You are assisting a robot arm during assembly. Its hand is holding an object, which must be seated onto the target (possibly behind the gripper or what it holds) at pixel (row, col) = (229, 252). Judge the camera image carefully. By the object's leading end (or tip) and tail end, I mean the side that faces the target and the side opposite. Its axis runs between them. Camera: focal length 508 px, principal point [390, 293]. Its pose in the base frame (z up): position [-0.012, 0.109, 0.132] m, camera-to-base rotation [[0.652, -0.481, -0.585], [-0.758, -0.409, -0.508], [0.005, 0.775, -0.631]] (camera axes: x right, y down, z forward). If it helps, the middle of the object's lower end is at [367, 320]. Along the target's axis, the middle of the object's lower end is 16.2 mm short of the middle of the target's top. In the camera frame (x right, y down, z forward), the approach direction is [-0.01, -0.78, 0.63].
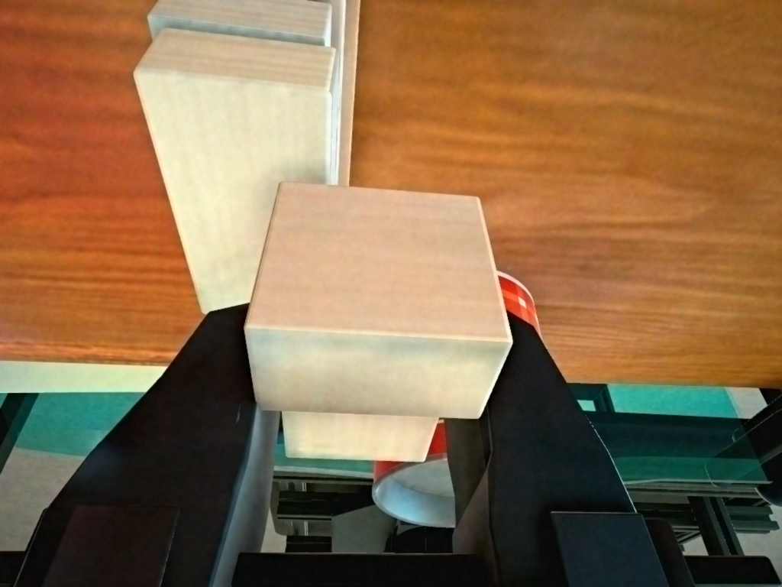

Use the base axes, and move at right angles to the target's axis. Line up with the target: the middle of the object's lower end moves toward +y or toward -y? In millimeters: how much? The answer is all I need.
22.5 mm +y
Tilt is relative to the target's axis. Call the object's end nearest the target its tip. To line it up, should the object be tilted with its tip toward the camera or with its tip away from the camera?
Tilt it 5° with its tip toward the camera.
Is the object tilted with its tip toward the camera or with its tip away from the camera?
It's tilted 5° with its tip away from the camera.
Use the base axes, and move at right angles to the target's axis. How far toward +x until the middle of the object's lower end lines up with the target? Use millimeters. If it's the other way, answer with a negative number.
-8.4
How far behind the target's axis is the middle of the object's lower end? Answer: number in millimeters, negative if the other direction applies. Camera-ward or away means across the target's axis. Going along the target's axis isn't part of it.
+3.5
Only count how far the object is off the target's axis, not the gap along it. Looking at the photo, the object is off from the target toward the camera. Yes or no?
No
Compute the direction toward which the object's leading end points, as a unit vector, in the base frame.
[-0.07, -0.05, -1.00]
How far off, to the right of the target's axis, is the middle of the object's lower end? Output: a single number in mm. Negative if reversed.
+23.8
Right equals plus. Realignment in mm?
-23.8 mm
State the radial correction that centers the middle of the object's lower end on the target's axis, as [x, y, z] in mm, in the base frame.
[-8.4, 22.5, 0.0]
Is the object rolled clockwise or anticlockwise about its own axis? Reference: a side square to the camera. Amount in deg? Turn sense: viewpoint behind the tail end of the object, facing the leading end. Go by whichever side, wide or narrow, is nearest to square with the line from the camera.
3° clockwise
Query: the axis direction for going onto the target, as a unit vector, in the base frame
[0.00, 0.00, -1.00]
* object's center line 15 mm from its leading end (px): [365, 388]
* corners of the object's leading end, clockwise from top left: [278, 178], [480, 194], [421, 408], [292, 403]
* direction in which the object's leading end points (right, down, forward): [-0.02, -0.72, 0.70]
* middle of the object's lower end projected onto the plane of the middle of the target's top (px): [368, 257]
